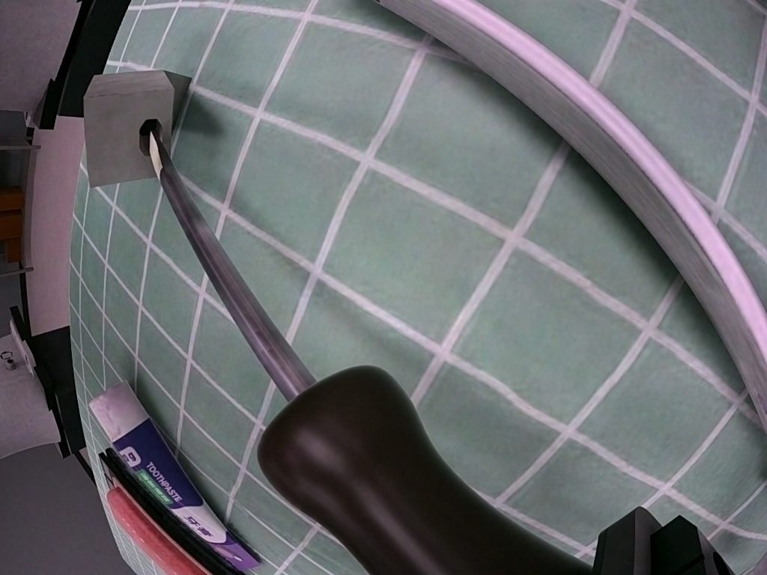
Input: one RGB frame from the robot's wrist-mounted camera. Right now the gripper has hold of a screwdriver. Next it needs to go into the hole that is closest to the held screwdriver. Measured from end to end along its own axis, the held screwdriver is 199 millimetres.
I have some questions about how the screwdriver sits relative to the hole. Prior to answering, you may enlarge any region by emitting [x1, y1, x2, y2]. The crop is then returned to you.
[110, 100, 210, 200]
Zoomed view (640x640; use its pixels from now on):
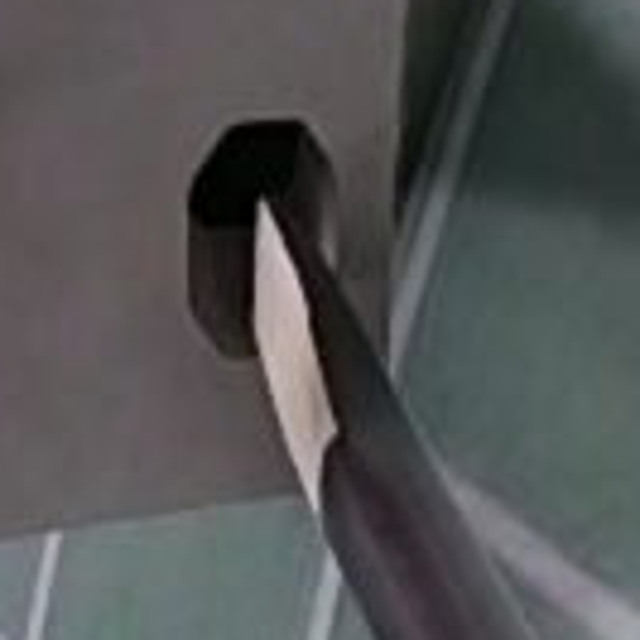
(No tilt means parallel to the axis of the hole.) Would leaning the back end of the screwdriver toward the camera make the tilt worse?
No
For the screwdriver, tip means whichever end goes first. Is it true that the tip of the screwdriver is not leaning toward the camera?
No
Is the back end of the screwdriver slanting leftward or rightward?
It slants rightward.
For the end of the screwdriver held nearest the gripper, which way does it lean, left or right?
right
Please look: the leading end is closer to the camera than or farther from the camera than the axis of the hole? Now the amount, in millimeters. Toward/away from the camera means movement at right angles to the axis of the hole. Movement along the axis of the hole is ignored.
Farther, 0.2 mm
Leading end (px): (264, 263)
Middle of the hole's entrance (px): (261, 240)
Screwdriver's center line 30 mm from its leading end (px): (393, 525)
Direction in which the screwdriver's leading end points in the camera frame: [-0.64, -0.65, 0.40]
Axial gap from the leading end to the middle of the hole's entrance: 2.9 mm
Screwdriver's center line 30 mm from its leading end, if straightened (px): (325, 501)
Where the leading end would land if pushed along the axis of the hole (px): (260, 245)
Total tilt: 6°
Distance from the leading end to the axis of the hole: 0.3 mm
